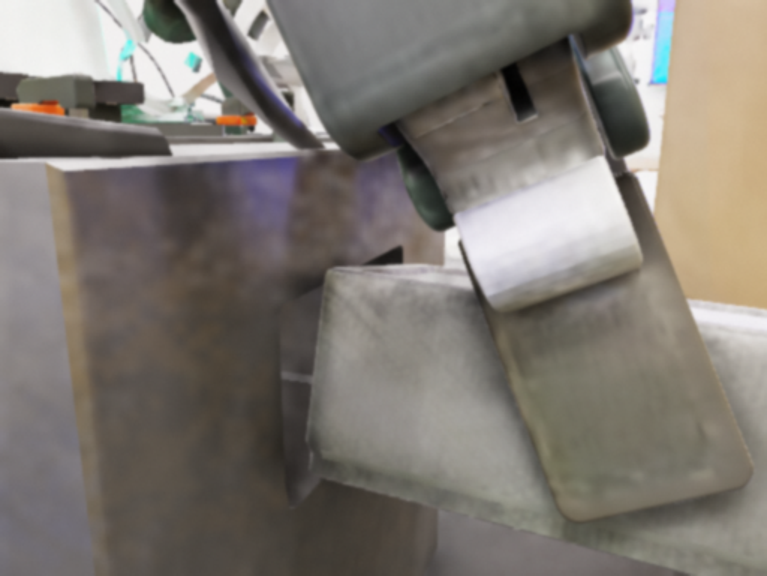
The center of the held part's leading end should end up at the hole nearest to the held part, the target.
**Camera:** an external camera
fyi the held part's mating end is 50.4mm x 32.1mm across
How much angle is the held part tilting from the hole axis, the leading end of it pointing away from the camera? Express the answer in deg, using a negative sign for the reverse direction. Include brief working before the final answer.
If it were straight, the held part would be seen about 69° from end-on
It's seen about 70° from end-on
Its tail end leans 70 - 69 = 1° away from the camera, so its leading end points towards the camera
So: -1

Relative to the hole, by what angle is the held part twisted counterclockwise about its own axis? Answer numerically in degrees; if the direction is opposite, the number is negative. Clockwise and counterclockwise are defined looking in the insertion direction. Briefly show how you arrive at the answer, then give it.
Across its leading end, its midline runs from [357, 431] to [377, 262]
Matched to the hole, that would run from [363, 426] to [371, 264]
So it's rolled about 11° clockwise
So: -11

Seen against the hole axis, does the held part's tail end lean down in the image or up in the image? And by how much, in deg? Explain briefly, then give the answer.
Leading end at [367, 347]
50 mm back along its center line: [664, 403]
If it were straight, that would be at [666, 386]
The difference has a component of 17.5 px down in the image
At about 6.5 px/mm, that's 17.5 / 6.5 = 2.7 mm
Its tail end leans asin(2.7 / 50) = 3° that way, so its leading end points up in the image
So: 3° down

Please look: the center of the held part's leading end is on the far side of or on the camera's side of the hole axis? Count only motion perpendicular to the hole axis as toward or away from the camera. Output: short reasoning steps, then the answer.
Leading end at [367, 347], hole at [354, 357]
Gap along the axis ≈ 1.4 mm
Pushed straight in, it lands at [360, 347]
Its miss has a component of 4.1 px away from the camera
Scale that way ≈ 2.07 px/mm
Offset = 4.1 / 2.07 = 2.0 mm
So: Far side

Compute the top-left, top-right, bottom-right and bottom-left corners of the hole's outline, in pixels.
[278, 302], [402, 244], [401, 391], [286, 518]

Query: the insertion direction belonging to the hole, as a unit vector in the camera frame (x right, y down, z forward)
[-0.93, -0.09, 0.35]

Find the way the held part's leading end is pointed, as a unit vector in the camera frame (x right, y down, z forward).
[-0.93, -0.14, 0.33]

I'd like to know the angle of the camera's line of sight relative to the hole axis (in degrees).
68

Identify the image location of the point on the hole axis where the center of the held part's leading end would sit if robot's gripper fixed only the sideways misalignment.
[362, 358]
